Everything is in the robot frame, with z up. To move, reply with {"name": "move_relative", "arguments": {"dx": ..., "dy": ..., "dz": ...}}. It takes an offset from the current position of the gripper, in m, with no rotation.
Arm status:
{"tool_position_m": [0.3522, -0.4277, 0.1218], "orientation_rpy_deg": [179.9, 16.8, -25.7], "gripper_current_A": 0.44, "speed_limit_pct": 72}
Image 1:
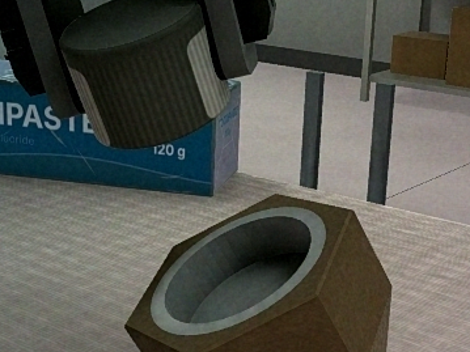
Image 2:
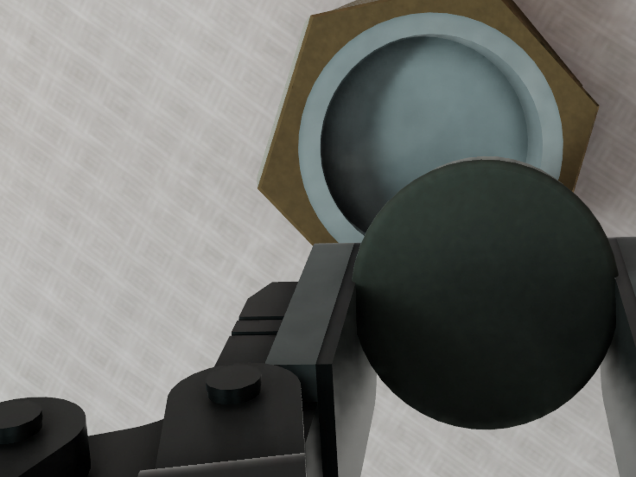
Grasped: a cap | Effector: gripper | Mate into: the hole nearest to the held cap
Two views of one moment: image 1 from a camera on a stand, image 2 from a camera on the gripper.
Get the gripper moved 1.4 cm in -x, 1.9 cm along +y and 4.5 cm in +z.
{"name": "move_relative", "arguments": {"dx": -0.0140, "dy": 0.0190, "dz": 0.0450}}

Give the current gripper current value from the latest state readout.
0.44 A
